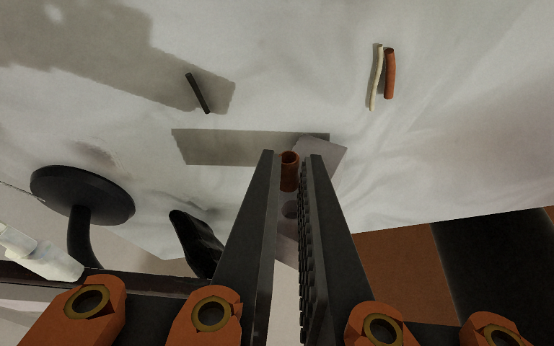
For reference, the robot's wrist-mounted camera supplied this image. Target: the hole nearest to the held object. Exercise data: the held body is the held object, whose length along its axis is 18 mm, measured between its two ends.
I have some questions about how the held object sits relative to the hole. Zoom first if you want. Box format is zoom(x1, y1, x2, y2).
zoom(250, 140, 350, 240)
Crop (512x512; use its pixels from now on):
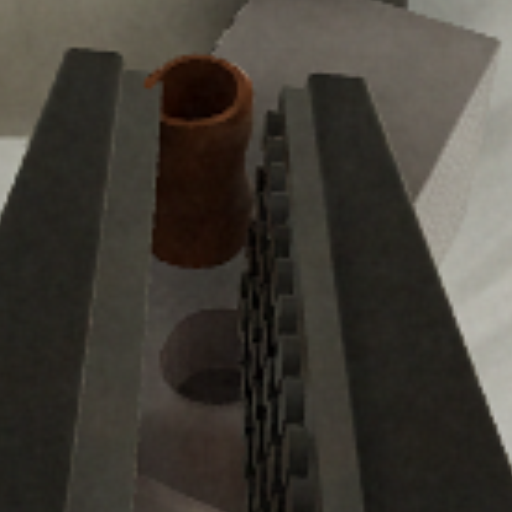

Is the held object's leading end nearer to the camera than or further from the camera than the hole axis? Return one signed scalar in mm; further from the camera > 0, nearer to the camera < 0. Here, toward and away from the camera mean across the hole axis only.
1.8

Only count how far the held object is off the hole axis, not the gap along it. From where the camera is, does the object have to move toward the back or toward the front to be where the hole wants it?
front

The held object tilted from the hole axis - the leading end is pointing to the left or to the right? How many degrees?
0°

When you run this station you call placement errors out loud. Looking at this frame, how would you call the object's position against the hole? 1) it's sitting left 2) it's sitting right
1

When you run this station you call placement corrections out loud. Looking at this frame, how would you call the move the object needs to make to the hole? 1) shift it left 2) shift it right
2

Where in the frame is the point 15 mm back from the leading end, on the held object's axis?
(197, 112)

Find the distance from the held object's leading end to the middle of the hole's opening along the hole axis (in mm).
15.5 mm

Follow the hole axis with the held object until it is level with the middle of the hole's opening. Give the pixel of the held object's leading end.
(201, 338)

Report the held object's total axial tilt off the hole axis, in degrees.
1°
